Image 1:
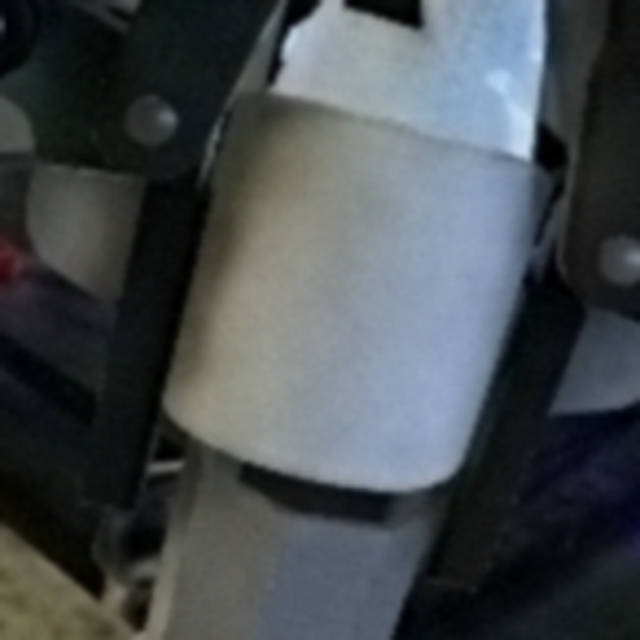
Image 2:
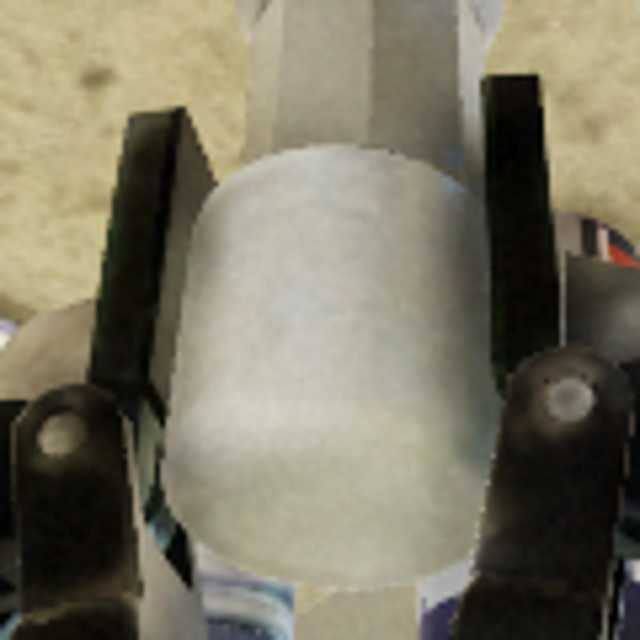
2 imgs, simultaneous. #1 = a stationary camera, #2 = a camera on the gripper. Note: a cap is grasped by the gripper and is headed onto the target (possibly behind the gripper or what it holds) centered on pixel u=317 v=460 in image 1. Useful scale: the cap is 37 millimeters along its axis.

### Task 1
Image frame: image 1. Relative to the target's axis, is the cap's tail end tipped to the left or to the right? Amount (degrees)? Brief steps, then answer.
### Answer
Leading end at (306, 432)
30 mm back along its center line: (376, 179)
If it were straight, that would be at (382, 186)
The difference has a component of 7.2 px to the left
At about 9.56 px/mm, that's 7.2 / 9.56 = 0.8 mm
Its tail end leans asin(0.8 / 30) = 2° that way, so its leading end points to the right
Answer: Left, 2°
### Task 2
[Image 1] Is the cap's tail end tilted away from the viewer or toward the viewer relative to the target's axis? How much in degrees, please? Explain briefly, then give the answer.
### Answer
If it were straight, the cap would be seen about 65° from end-on
It's seen about 72° from end-on
Its tail end leans 72 - 65 = 7° away from the viewer, so its leading end points toward the viewer
Answer: Away, 7°
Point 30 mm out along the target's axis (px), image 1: (393, 217)
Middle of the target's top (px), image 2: (365, 228)
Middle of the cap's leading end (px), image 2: (346, 246)
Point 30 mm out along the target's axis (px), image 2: (361, 455)
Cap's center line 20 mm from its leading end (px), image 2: (336, 383)
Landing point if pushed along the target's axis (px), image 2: (347, 227)
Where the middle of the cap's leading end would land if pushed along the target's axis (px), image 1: (299, 453)
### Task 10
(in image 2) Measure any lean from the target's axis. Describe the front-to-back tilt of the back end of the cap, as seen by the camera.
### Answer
Leaning toward the camera
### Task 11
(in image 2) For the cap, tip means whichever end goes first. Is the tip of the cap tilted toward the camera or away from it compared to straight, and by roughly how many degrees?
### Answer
Away from the camera, 7°
